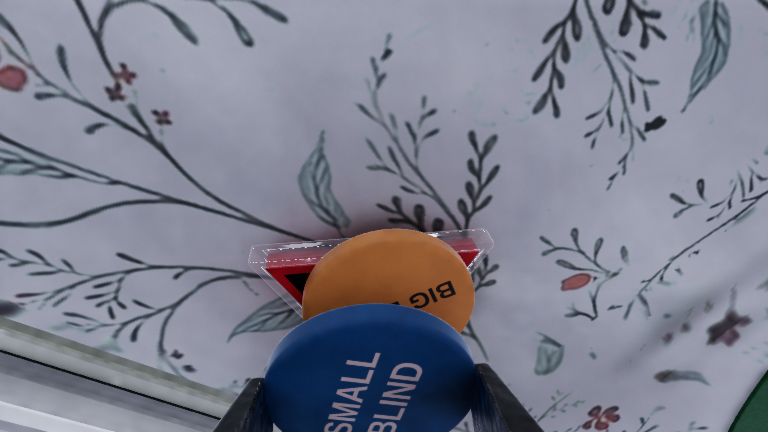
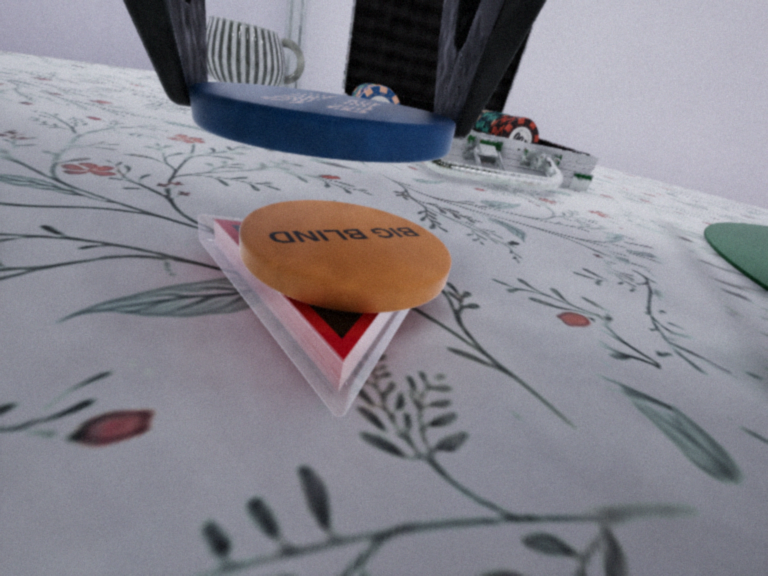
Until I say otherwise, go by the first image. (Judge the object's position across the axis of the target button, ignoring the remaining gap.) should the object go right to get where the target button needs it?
yes

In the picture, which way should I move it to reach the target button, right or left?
right

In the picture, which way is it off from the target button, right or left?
left

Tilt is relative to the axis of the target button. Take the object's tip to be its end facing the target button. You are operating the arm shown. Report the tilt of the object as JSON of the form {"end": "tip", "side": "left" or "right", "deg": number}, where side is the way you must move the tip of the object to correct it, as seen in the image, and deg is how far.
{"end": "tip", "side": "left", "deg": 4}
